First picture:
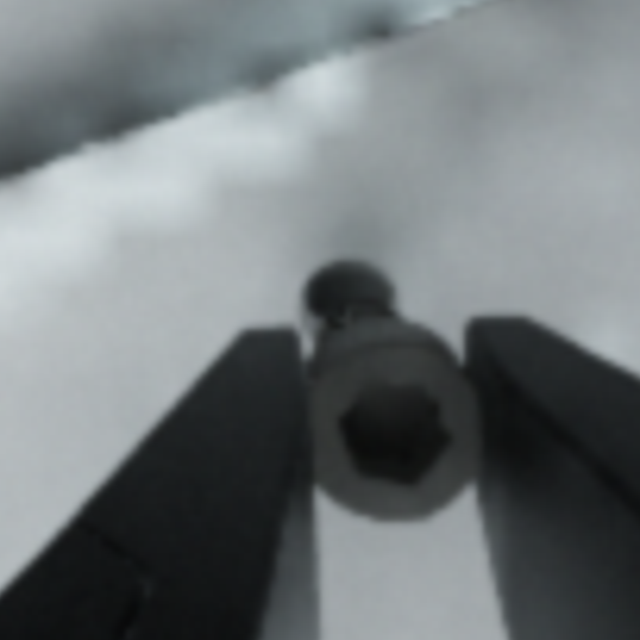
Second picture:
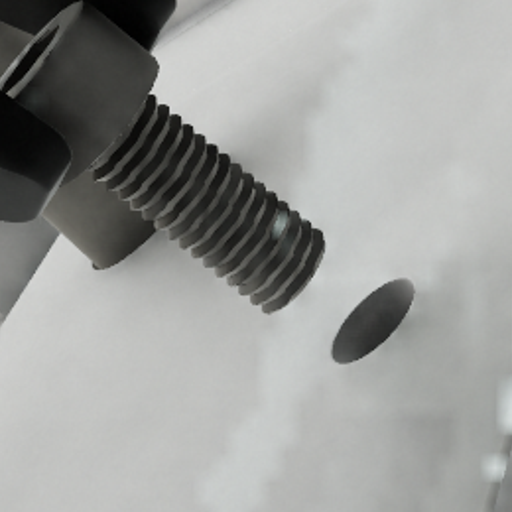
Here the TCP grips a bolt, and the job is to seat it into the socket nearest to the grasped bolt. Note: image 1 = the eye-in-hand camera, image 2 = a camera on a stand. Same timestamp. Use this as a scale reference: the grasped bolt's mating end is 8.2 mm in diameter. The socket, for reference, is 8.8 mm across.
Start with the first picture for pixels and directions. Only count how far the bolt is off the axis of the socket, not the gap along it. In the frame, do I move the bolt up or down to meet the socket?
up
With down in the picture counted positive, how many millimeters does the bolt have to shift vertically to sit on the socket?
-2 mm
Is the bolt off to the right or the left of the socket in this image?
The right
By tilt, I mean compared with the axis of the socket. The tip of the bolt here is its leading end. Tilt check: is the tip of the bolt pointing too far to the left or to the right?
left
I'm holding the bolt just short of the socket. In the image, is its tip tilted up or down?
Up
